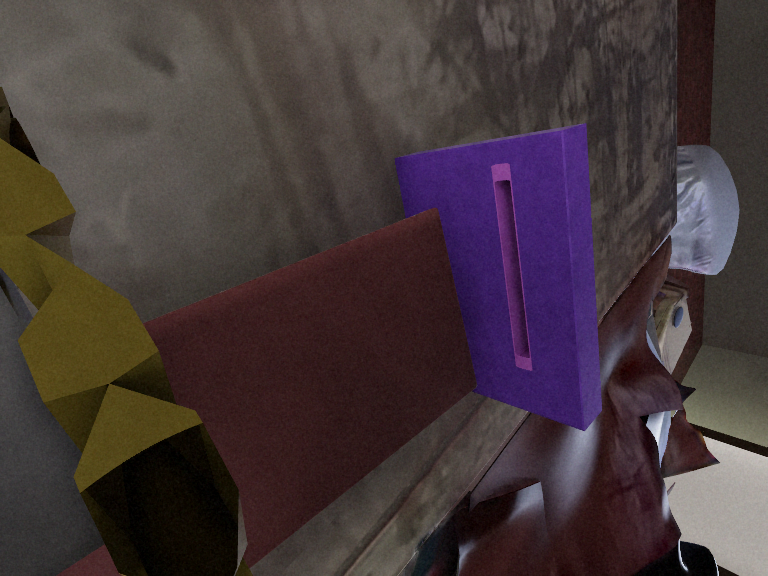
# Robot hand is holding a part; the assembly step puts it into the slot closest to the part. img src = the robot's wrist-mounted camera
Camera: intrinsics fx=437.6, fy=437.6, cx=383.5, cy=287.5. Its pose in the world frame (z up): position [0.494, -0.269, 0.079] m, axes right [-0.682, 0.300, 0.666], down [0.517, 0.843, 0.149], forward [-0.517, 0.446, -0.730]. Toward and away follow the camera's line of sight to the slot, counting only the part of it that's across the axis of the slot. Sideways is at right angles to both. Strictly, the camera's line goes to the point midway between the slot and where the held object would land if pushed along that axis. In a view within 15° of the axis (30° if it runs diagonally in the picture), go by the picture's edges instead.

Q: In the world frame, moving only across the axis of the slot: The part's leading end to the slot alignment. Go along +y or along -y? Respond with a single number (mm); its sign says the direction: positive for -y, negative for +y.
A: -1.4

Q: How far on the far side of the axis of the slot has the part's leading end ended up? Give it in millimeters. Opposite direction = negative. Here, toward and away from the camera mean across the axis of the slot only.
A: 0.0

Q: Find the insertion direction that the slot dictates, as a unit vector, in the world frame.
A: [-0.98, 0.18, 0.00]

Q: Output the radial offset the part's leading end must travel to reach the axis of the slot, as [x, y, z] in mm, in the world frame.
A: [0.2, 1.4, 1.0]

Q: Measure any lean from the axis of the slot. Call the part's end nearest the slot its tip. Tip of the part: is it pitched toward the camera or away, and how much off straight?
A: Toward, 2°

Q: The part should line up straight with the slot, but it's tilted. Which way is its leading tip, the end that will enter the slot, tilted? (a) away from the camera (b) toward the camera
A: b

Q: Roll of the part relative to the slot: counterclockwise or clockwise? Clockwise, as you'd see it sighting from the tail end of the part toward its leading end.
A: Counterclockwise

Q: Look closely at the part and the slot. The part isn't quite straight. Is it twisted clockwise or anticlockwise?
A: anticlockwise

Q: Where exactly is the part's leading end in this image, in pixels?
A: (458, 302)

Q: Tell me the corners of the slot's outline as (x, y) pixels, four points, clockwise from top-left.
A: (494, 181), (510, 179), (530, 358), (515, 354)

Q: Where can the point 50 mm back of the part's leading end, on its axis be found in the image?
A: (343, 371)

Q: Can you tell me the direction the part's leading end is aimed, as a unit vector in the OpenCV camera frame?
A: [0.74, -0.37, 0.55]

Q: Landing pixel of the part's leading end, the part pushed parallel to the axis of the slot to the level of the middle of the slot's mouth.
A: (510, 270)

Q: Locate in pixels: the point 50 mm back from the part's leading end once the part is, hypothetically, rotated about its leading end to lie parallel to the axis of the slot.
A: (346, 370)
